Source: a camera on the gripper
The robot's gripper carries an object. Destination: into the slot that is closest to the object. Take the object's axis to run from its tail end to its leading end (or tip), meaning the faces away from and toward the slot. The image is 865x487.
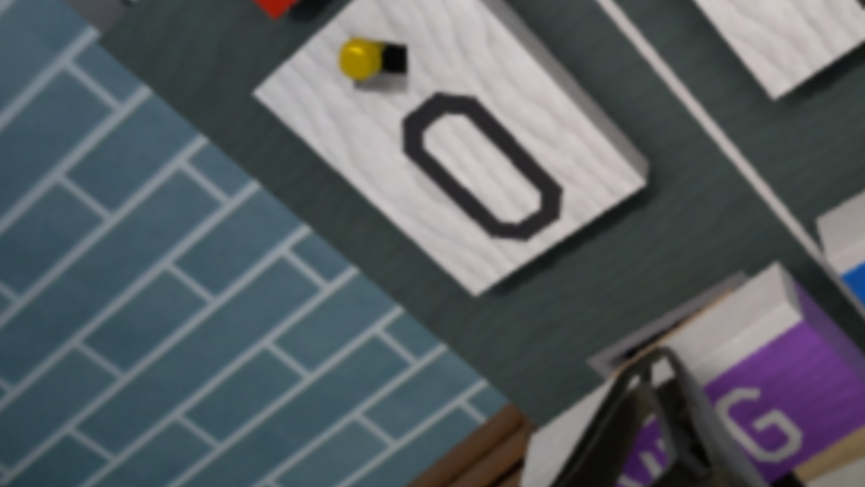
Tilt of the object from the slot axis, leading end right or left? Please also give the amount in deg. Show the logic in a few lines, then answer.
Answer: Leading end at (692, 348)
10 mm back along its center line: (693, 373)
If it were straight, that would be at (693, 377)
The difference has a component of 0.5 px right
At about 4.13 px/mm, that's 0.5 / 4.13 = 0.1 mm
Its tail end leans asin(0.1 / 10) = 1° that way, so its leading end points left
Answer: left, 1°
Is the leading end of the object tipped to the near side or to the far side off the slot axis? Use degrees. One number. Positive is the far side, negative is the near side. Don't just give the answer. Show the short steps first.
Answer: Leading end at (692, 348)
10 mm back along its center line: (693, 373)
If it were straight, that would be at (693, 377)
The difference has a component of 3.9 px to the near side
At about 3.03 px/mm, that's 3.9 / 3.03 = 1.3 mm
Its tail end leans asin(1.3 / 10) = 7° that way, so its leading end points to the far side
Answer: 7
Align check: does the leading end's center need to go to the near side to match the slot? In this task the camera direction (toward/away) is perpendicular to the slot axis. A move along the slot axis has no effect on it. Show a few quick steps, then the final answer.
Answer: Leading end at (692, 348), slot at (693, 351)
Gap along the axis ≈ 2.6 mm
Pushed straight in, it lands at (692, 341)
Its miss has a component of 9.6 px to the near side
Scale that way ≈ 2.92 px/mm
Offset = 9.6 / 2.92 = 3.3 mm
Answer: no
